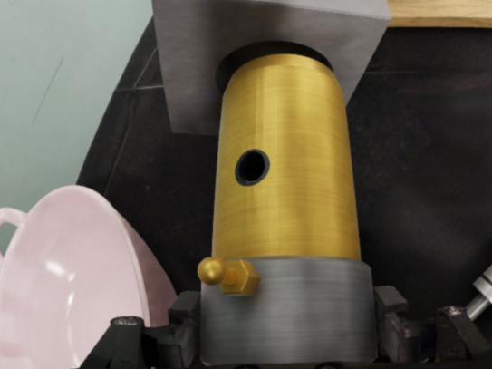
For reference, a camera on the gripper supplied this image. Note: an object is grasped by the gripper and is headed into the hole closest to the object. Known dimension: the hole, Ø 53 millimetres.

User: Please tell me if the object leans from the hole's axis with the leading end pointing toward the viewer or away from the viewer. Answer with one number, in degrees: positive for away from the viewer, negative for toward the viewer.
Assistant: 1
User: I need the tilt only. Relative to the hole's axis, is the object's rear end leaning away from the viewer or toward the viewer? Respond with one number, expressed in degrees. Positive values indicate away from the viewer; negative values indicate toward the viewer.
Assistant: -1
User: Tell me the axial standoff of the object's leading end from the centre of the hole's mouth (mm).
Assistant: 8.6
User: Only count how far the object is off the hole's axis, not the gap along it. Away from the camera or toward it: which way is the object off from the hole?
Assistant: toward
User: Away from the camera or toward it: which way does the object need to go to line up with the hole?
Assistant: away
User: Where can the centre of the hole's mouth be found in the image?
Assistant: [274, 81]
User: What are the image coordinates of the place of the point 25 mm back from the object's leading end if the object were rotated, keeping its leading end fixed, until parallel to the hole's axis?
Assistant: [284, 142]
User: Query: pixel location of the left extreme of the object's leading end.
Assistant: [228, 90]
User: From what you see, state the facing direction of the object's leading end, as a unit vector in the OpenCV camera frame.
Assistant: [-0.04, -0.84, 0.54]
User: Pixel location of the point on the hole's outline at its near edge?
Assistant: [273, 40]
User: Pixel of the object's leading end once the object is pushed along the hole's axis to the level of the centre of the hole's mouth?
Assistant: [283, 74]
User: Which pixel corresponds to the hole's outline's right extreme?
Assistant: [333, 80]
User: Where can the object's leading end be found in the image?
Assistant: [283, 90]
